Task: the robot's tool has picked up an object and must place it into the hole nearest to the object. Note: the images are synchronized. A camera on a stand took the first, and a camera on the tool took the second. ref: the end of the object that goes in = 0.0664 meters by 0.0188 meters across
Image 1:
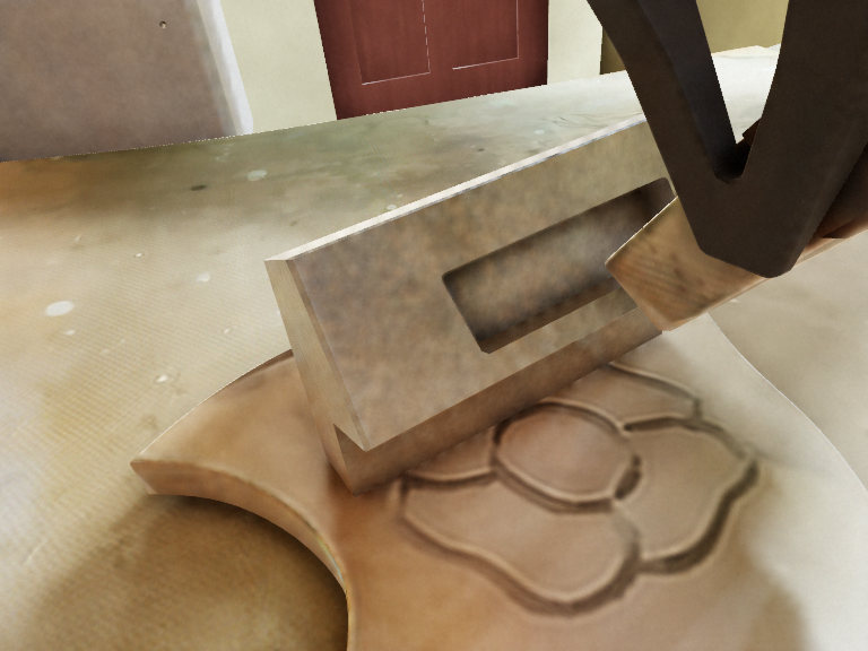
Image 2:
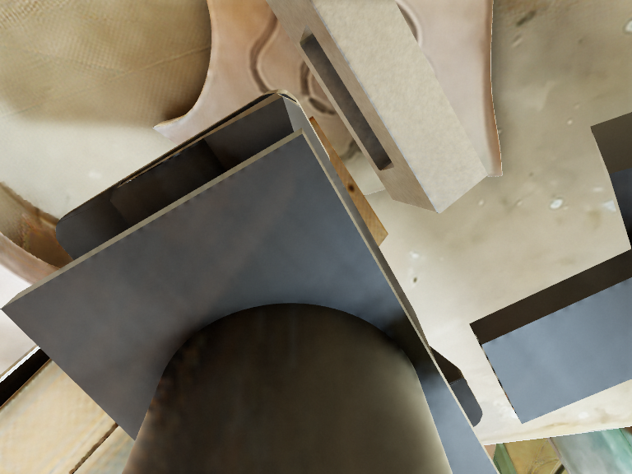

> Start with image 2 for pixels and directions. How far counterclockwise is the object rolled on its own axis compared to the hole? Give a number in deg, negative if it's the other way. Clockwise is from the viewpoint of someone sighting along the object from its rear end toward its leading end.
-2

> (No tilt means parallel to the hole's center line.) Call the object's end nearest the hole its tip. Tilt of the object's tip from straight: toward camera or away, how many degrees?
Away, 25°

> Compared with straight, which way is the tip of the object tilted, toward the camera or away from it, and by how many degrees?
Away from the camera, 25°

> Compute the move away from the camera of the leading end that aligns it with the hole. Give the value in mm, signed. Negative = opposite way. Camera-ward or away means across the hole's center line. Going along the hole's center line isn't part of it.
-13.5

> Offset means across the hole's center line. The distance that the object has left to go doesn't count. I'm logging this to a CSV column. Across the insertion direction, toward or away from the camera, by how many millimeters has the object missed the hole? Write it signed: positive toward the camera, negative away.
-13.5
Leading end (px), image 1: (739, 247)
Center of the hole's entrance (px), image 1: (580, 260)
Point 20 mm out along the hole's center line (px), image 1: (642, 260)
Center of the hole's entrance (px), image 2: (347, 105)
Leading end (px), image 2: (342, 184)
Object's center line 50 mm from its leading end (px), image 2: (271, 260)
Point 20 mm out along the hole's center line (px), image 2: (309, 134)
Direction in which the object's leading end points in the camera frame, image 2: [0.58, -0.65, 0.50]
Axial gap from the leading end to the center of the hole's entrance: 18.5 mm
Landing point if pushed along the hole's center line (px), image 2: (374, 159)
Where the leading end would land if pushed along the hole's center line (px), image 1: (675, 249)

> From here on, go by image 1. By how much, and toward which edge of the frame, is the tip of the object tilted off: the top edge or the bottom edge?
25° toward the bottom edge
